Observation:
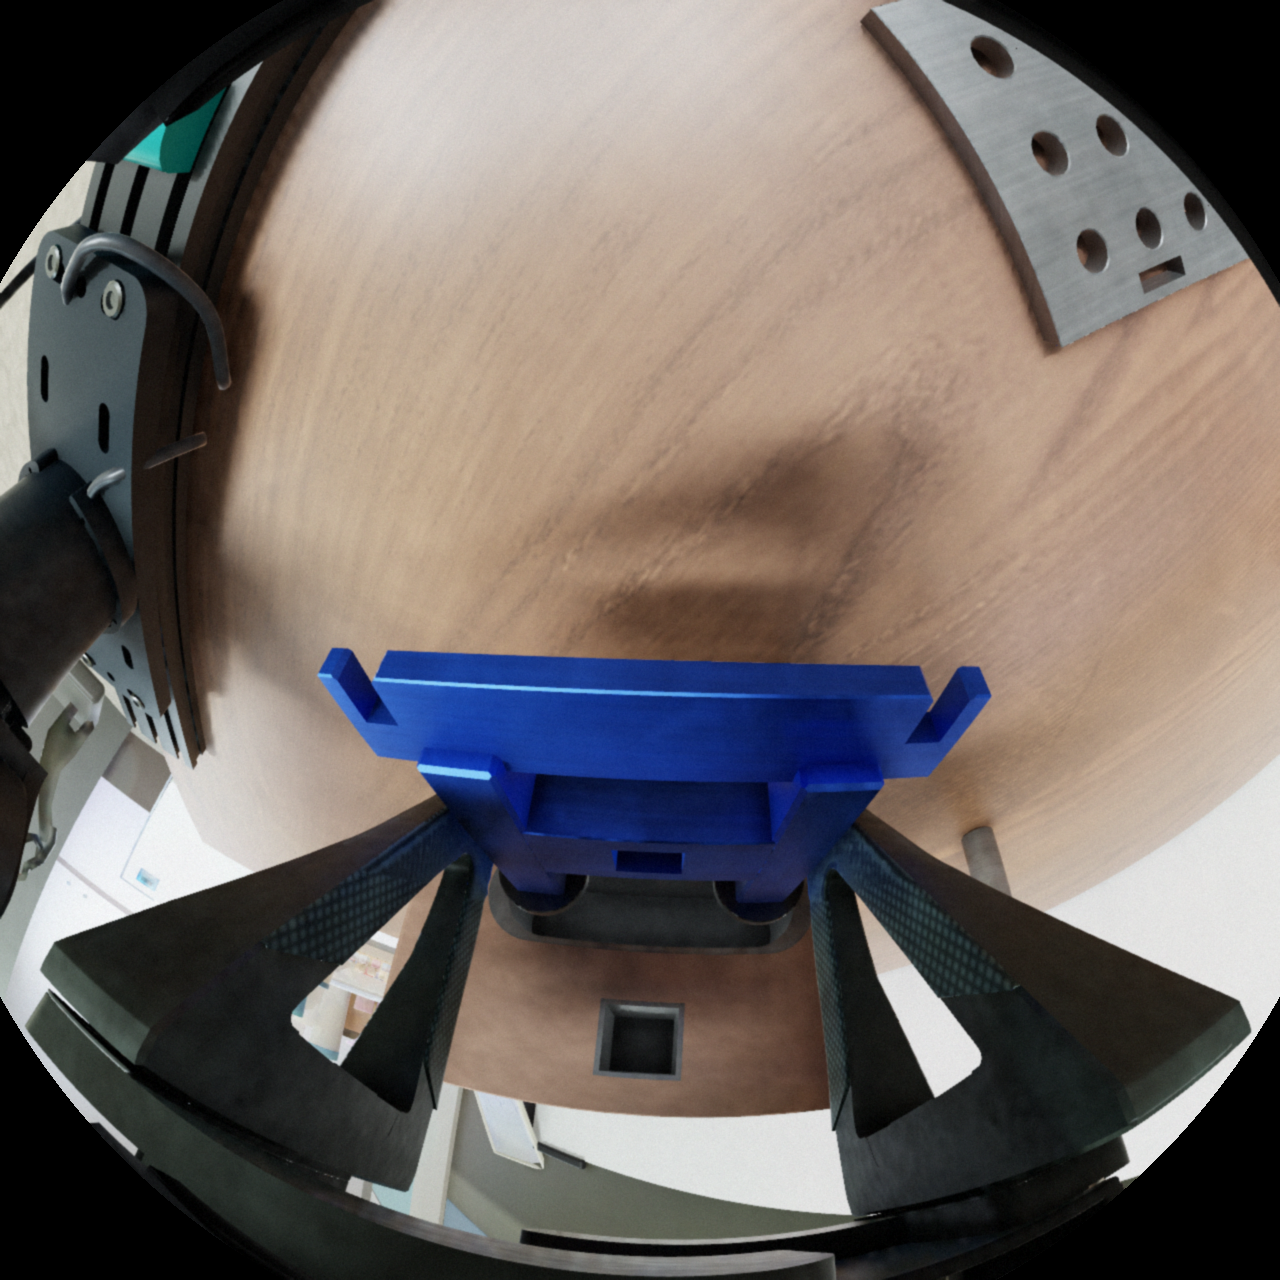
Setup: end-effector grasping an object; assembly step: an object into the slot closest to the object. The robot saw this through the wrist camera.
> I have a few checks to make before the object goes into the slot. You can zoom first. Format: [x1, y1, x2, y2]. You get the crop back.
[320, 430, 890, 1000]
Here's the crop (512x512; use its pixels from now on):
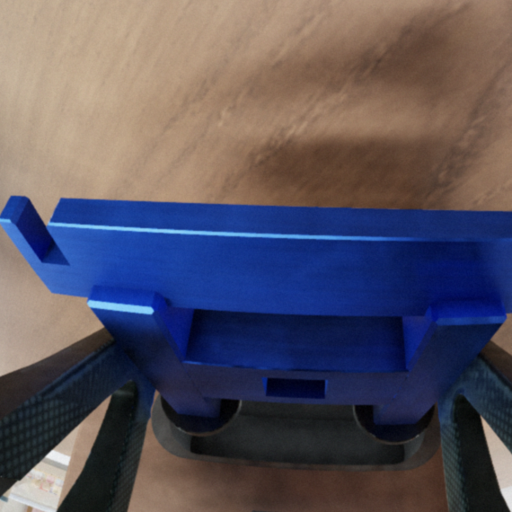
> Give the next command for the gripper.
Swing the object's back end 5.4° to the far side, pivoting on its leading end. Then slide it straight in.
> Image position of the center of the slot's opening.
[296, 423]
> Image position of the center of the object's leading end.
[297, 405]
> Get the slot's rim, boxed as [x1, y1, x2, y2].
[169, 380, 424, 465]
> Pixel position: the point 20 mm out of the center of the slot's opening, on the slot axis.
[295, 399]
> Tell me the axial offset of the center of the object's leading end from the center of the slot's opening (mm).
13.7 mm
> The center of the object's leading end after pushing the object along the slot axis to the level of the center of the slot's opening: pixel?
[297, 421]
